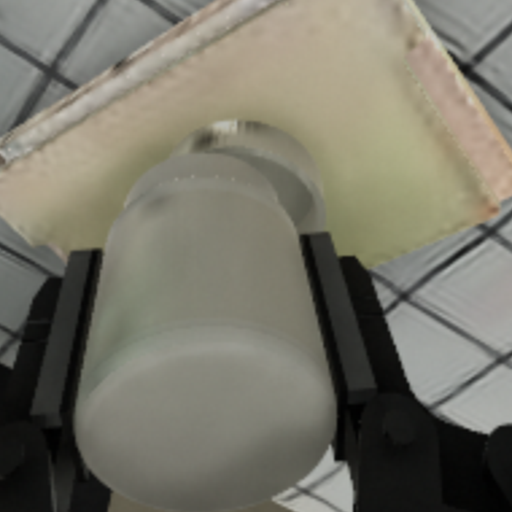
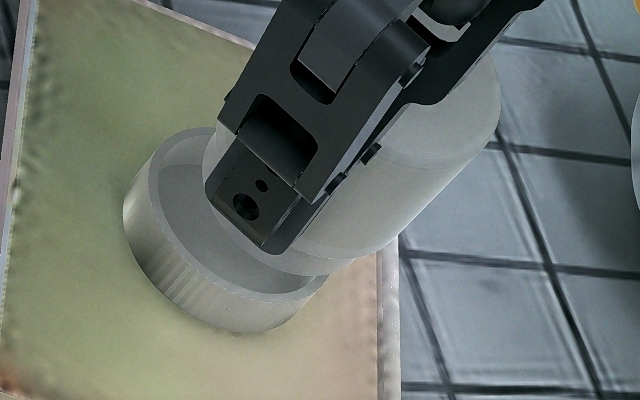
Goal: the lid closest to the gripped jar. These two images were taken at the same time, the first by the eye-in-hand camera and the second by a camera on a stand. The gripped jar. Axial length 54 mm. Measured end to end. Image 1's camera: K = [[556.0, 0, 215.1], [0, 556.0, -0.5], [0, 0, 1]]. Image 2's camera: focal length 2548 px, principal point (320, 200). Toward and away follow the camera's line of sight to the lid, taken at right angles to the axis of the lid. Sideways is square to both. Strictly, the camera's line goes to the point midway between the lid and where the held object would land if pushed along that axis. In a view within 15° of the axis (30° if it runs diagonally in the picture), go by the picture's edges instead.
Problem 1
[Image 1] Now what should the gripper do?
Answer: Swing the gripped jar's tail end 7° to the left and 2° further from the camera, pivoting on its leading end. Shift the gripped jar 10 mm to the right and 2 mm further from the camera. Then push it straight in.

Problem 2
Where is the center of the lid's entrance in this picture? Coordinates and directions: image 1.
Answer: (239, 216)

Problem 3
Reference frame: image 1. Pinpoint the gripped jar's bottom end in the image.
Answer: (202, 217)

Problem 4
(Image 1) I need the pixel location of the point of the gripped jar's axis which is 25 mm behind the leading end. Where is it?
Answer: (203, 298)

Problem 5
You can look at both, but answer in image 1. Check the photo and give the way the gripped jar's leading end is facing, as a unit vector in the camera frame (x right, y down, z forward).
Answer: [-0.04, -0.35, 0.93]

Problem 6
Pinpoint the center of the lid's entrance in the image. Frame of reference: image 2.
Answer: (243, 212)

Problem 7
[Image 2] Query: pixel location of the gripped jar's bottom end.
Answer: (288, 192)

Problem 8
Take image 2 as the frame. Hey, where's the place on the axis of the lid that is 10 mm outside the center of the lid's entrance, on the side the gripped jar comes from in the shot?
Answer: (265, 186)

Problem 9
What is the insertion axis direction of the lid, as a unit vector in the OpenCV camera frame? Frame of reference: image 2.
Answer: [-0.51, 0.57, 0.64]

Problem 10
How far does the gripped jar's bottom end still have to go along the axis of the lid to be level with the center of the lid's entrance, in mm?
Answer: 5 mm

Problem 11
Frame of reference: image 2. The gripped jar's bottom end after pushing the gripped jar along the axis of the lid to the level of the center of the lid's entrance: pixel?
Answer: (277, 205)

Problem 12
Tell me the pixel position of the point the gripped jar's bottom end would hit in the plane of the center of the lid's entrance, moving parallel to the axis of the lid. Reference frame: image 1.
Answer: (204, 204)
